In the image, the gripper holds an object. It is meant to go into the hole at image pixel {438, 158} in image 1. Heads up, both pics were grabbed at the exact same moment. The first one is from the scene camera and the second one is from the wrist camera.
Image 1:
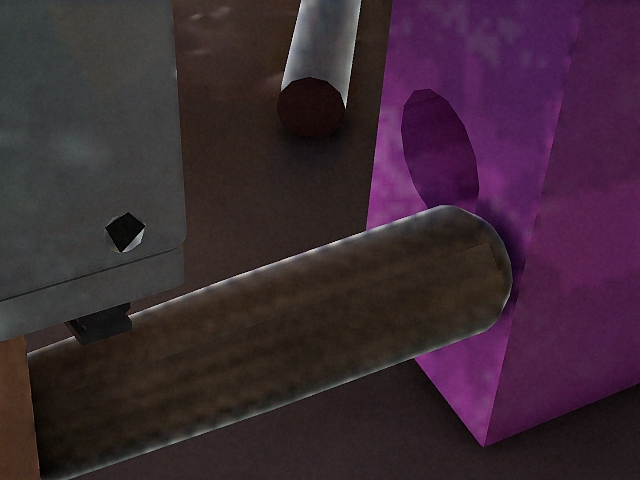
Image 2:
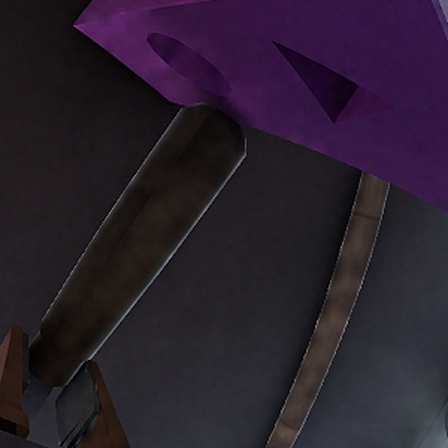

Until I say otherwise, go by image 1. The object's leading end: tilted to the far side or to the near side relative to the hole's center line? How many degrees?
Far side, 1°
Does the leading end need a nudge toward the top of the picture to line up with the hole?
Yes
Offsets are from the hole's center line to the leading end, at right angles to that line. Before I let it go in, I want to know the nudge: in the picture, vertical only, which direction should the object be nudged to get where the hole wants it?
Up
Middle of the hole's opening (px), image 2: [188, 65]
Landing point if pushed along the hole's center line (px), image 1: [499, 255]
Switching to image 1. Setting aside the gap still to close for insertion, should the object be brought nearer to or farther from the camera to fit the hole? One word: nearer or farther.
farther
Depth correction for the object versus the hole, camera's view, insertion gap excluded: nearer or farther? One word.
farther
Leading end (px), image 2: [222, 118]
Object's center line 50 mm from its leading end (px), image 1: [284, 331]
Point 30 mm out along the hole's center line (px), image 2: [134, 138]
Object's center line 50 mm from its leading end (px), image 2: [144, 228]
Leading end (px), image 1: [485, 259]
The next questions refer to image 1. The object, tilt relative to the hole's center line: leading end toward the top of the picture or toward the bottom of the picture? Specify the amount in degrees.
0°
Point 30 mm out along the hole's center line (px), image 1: [323, 194]
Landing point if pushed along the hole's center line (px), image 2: [228, 111]
